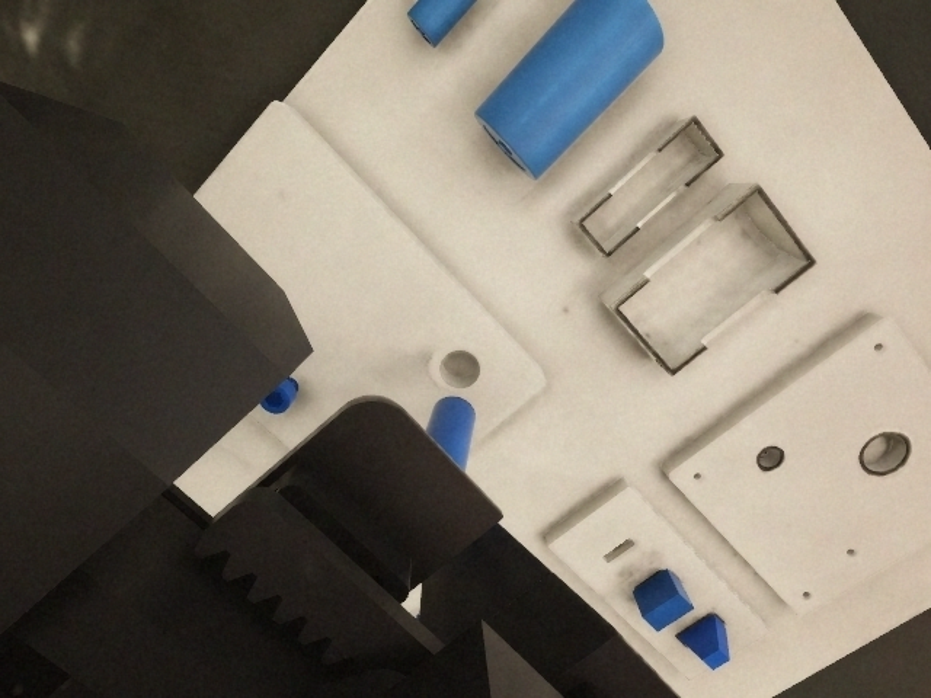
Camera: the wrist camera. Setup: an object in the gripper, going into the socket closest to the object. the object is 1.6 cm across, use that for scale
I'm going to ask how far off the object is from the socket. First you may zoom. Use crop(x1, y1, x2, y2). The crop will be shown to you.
crop(370, 290, 530, 450)
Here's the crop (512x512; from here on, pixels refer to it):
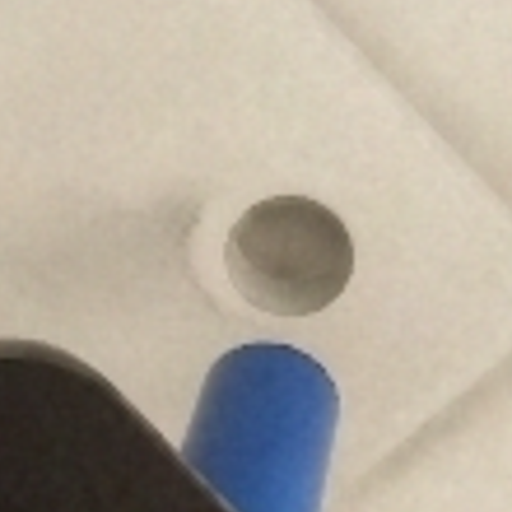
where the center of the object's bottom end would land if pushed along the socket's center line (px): (281, 301)
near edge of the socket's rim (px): (295, 196)
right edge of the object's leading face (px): (340, 412)

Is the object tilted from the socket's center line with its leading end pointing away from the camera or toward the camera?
toward

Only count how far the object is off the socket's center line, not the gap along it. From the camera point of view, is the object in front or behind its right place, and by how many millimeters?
Behind, 6 mm

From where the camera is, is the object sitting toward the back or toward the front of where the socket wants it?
back
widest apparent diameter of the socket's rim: 129 px
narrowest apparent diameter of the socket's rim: 119 px
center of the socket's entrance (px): (288, 257)
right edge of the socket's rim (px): (352, 264)
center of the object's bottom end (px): (270, 401)
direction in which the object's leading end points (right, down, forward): [0.12, -0.40, 0.91]

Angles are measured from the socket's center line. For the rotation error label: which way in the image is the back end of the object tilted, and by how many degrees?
Left, 5°

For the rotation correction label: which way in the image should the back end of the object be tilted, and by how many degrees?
Right, 5°
